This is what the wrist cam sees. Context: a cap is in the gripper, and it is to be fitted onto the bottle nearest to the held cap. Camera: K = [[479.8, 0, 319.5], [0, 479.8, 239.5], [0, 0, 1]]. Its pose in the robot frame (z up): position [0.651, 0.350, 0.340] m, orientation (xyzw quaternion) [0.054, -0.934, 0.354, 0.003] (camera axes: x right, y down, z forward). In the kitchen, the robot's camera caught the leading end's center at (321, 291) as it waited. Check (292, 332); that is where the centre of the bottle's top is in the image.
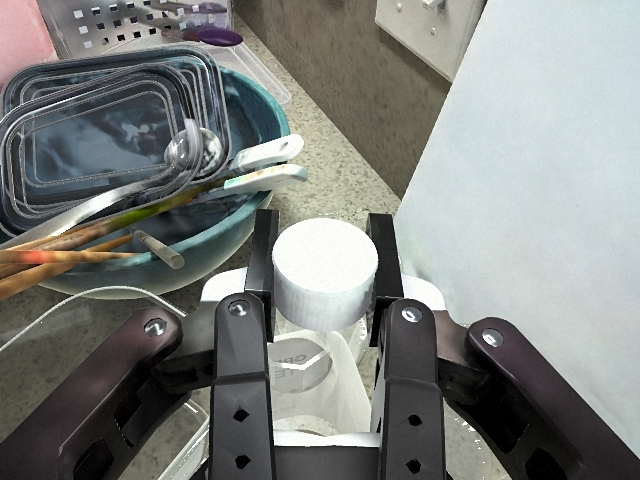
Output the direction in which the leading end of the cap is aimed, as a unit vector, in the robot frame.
[0.01, 0.09, -1.00]

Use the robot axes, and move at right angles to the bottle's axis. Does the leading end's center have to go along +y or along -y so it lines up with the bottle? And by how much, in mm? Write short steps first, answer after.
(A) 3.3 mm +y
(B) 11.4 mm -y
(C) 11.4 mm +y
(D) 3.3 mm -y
Move right ≈ -8.2 mm, along [-1.00, -0.08, 0.00]
Move farther from the camera ≈ -10.7 mm, along [0.08, -1.00, 0.00]
y: -8.2 × -0.08 + -10.7 × -1.0 = 11.4 mm
So: C

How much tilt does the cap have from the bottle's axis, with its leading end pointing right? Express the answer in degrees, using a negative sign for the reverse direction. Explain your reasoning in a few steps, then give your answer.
Leading end at (321, 291)
10 mm back along its center line: (324, 268)
If it were straight, that would be at (323, 270)
The difference has a component of 0.6 px right
At about 3.45 px/mm, that's 0.6 / 3.45 = 0.2 mm
Its top leans asin(0.2 / 10) = 1° that way, so its leading end points left
So: -1

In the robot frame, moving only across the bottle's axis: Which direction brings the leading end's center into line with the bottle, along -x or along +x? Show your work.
Move right ≈ -8.2 mm, along [-1.00, -0.08, 0.00]
Move farther from the camera ≈ -10.7 mm, along [0.08, -1.00, 0.00]
x: -8.2 × -1.0 + -10.7 × 0.08 = 7.3 mm
So: +x

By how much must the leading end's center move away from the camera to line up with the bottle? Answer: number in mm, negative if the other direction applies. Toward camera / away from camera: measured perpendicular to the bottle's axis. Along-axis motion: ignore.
-10.7

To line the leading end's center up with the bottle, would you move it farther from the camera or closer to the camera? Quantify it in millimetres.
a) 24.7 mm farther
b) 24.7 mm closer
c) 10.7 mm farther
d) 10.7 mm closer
d

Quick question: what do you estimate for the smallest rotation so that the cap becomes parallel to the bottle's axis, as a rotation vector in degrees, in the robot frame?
[-5, 1, 0]

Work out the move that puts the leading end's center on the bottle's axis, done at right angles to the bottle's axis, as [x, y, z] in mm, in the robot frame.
[7.3, 11.3, 0.0]

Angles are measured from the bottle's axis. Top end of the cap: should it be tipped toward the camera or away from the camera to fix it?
toward
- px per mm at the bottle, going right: 3.3
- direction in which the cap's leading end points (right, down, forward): [-0.06, 0.72, 0.69]
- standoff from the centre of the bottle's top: 6.9 mm
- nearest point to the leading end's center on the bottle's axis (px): (292, 320)
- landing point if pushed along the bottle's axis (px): (320, 303)
